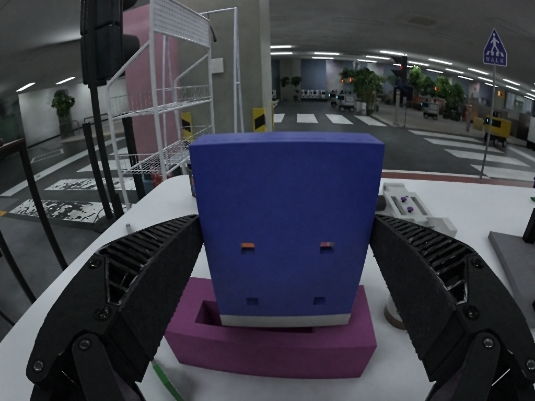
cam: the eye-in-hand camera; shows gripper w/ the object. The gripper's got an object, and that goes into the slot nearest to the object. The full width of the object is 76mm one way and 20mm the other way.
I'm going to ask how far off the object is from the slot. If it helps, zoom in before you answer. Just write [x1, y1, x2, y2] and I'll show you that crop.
[110, 80, 400, 370]
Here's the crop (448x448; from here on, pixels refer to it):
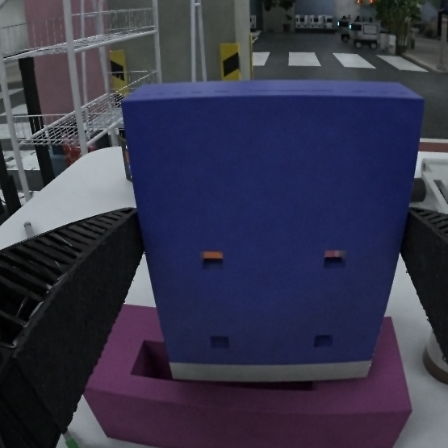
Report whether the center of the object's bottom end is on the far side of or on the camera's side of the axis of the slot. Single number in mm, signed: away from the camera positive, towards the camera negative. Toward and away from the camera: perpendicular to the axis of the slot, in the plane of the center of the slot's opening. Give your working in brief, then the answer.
Leading end at (270, 362), slot at (224, 366)
Gap along the axis ≈ 4.2 mm
Pushed straight in, it lands at (270, 368)
Its miss has a component of 3.9 px towards the camera
Scale that way ≈ 1.85 px/mm
Offset = 3.9 / 1.85 = 2.1 mm
=> -2.1
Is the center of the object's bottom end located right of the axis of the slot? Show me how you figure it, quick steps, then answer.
Leading end at (270, 362), slot at (224, 366)
Gap along the axis ≈ 4.2 mm
Pushed straight in, it lands at (270, 368)
Its miss has a component of 45.6 px right
Scale that way ≈ 2.43 px/mm
Offset = 45.6 / 2.43 = 18.8 mm
=> Yes
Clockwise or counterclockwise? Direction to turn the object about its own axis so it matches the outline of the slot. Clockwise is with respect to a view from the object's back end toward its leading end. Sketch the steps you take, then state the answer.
Across its leading end, its midline runs from (176, 360) to (362, 358)
Matched to the slot, that would run from (178, 354) to (363, 363)
So it's rolled about 4° counterclockwise
=> Clockwise
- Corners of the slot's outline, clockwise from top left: (144, 339), (316, 352), (318, 390), (129, 374)
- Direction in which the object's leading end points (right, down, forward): [0.03, 0.90, 0.44]
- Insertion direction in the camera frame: [0.03, 0.90, 0.43]
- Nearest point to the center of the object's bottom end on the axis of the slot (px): (223, 360)
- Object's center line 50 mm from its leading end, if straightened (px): (271, 266)
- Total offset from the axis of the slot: 18.8 mm
